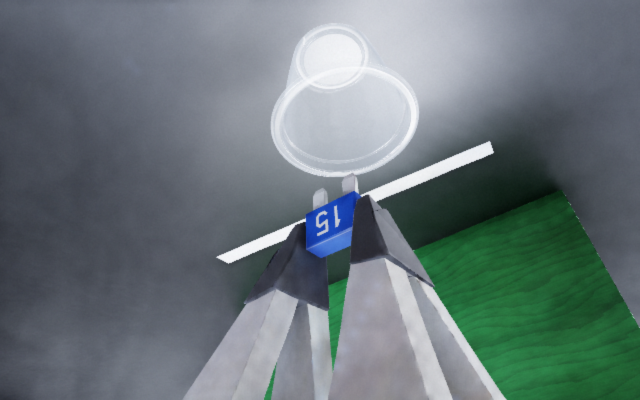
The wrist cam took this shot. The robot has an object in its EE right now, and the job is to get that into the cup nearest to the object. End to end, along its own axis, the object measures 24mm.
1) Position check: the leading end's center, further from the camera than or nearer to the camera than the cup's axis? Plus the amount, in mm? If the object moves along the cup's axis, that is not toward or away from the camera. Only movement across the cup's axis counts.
further, 22.1 mm
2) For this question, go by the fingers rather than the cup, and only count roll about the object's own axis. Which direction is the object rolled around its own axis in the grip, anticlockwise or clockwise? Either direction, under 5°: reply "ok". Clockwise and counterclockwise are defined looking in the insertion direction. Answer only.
ok
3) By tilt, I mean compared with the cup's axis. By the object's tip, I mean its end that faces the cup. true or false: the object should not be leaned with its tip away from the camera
false
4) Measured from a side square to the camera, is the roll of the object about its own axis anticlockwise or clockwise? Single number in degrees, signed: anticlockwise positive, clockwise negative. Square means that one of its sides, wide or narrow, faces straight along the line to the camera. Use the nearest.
35
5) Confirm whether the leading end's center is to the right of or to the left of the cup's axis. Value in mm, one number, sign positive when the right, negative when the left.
-6.3
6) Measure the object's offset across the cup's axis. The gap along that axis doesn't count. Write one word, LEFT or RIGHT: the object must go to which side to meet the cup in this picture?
RIGHT
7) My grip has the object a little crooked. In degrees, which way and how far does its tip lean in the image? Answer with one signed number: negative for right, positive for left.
-4°
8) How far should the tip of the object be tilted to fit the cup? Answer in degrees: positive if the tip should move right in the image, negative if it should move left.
-4°
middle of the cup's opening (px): (345, 128)
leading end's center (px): (334, 182)
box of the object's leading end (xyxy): [313, 170, 355, 192]
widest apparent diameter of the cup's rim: 128 px
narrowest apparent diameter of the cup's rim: 95 px
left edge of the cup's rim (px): (282, 139)
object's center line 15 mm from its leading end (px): (336, 219)
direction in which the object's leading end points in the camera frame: [-0.03, -0.80, 0.60]
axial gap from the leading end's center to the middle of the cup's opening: 0.6 mm
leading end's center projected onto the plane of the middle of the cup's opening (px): (333, 180)
